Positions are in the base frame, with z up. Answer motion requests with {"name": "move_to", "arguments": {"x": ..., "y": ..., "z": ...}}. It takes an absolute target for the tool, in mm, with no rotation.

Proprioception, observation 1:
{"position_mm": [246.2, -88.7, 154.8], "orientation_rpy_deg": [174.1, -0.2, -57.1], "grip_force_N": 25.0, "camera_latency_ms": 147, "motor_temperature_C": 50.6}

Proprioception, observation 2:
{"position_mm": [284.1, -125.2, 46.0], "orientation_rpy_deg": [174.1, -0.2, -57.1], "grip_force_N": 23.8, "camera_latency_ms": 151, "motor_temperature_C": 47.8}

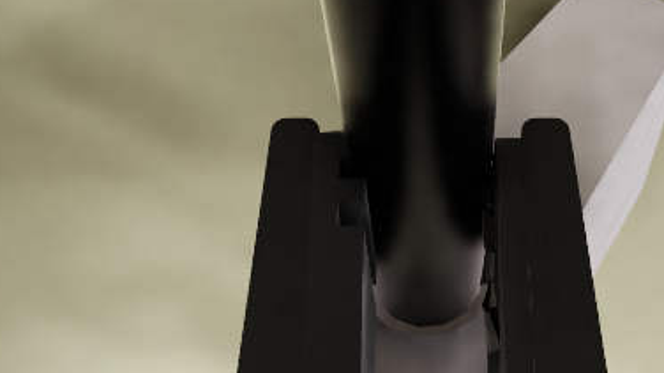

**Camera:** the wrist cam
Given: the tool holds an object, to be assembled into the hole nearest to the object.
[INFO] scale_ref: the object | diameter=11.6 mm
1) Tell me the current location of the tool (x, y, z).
[284.1, -125.2, 46.0]
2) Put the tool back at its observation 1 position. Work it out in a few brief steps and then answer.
Now at [284.1, -125.2, 46.0]
Move by [-37.9, 36.5, 108.8]
x: 284.1 - 37.9 = 246.2
y: -125.2 + 36.5 = -88.7
z: 46.0 + 108.8 = 154.8
Answer: {"name": "move_to", "arguments": {"x": 246.2, "y": -88.7, "z": 154.8}}
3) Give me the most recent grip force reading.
23.8 N
